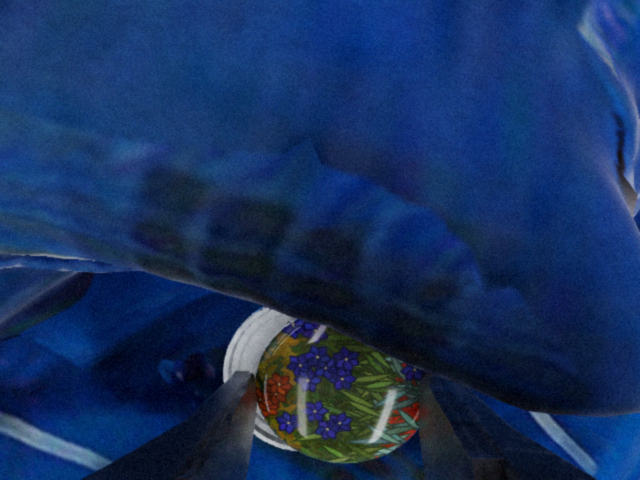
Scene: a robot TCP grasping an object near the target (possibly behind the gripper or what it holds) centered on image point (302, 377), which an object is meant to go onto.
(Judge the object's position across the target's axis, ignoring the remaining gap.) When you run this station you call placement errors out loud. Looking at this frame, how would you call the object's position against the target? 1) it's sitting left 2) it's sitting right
2

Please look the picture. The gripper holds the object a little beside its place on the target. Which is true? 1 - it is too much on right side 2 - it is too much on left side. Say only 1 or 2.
1

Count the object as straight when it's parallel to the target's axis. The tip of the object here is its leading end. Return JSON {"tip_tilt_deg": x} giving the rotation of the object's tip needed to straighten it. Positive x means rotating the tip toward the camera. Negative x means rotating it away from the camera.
{"tip_tilt_deg": -10}
